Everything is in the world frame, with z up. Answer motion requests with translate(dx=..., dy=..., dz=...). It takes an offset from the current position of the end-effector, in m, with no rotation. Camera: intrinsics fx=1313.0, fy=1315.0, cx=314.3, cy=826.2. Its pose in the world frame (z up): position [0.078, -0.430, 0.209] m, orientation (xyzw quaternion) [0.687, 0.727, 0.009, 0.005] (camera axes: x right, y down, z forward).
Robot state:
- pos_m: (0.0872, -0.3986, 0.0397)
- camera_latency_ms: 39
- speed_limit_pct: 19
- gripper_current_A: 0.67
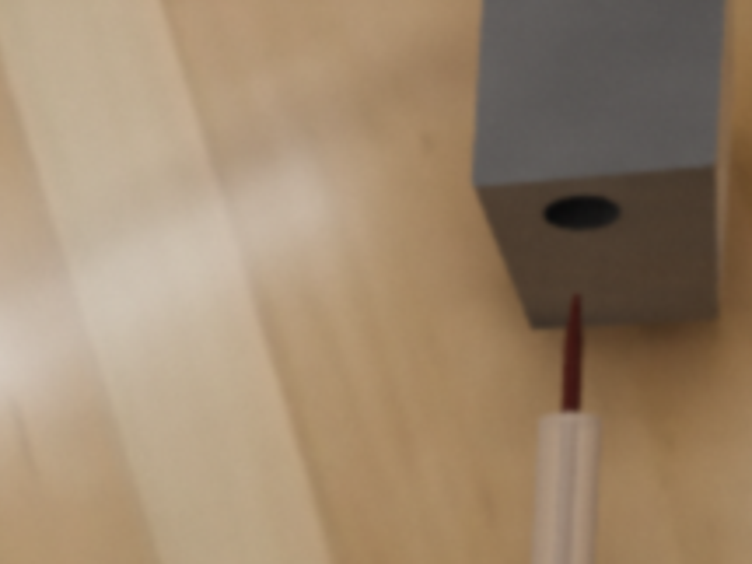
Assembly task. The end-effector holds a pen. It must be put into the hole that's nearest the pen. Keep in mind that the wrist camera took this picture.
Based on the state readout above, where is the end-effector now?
(0.0872, -0.3986, 0.0397)
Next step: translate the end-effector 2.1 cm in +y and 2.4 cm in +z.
translate(dx=0.0000, dy=0.0210, dz=0.0240)
